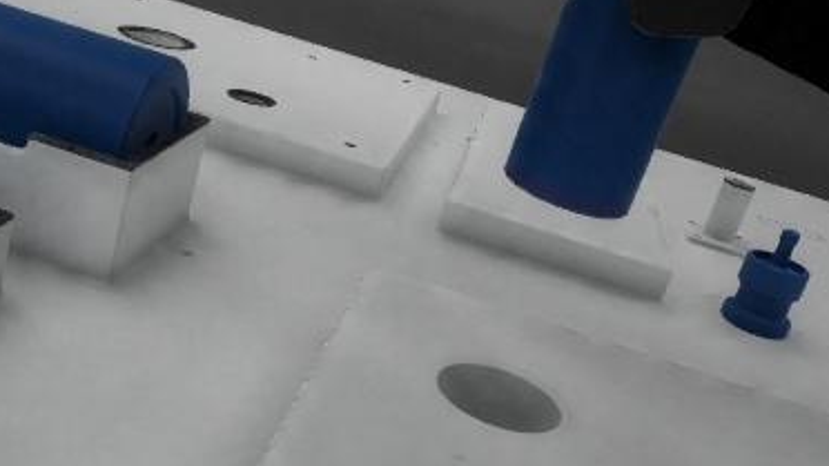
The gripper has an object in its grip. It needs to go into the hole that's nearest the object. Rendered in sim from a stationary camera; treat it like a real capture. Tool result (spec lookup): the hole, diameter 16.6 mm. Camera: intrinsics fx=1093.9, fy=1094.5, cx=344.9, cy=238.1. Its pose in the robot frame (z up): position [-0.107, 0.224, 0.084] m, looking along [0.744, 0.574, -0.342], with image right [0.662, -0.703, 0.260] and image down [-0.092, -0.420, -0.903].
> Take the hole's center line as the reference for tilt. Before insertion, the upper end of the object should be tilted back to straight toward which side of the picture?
Left
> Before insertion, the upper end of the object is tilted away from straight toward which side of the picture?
Right
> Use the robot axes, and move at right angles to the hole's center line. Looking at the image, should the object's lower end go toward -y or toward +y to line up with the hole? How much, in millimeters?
1.5 mm -y
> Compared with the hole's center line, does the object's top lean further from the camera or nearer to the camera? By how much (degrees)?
1.2° further
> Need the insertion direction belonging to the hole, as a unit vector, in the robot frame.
[0.00, 0.00, -1.00]
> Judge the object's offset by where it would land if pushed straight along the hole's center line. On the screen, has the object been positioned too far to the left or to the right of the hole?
It has been positioned too far to the left.
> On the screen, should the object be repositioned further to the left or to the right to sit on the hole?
It should be repositioned further to the right.
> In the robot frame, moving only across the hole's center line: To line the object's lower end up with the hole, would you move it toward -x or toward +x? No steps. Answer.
-x
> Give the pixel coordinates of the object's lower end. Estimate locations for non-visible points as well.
(564, 193)
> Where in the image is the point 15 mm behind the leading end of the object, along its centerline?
(609, 78)
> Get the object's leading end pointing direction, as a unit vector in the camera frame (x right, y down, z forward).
[-0.30, 0.90, 0.33]
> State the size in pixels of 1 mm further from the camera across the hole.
3.3
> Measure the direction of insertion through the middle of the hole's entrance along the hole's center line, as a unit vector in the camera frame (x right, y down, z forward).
[-0.26, 0.90, 0.34]
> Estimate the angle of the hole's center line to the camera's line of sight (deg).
64.7
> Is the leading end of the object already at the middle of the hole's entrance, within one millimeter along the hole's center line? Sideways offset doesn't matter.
No
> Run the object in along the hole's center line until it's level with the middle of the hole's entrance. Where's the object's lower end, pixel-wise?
(494, 389)
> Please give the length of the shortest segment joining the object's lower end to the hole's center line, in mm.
1.7
